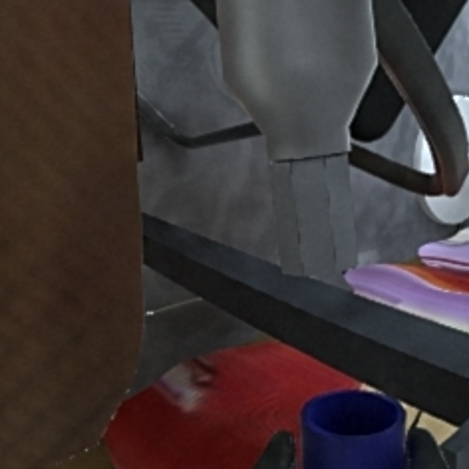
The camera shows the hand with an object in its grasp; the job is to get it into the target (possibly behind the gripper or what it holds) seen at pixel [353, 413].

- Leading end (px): (320,265)
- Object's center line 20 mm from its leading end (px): (306,148)
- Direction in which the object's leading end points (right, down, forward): [0.10, 0.99, 0.12]
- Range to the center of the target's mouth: 9.6 cm
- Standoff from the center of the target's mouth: 23.5 mm
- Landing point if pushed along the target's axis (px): (320,390)
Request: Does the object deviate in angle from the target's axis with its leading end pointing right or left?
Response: Right
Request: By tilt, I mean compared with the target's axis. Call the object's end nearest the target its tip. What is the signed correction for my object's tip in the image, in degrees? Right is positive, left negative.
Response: -7°
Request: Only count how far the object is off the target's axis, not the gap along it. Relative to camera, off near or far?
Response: Far
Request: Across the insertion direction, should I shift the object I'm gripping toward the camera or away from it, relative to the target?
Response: I should shift it toward the camera.
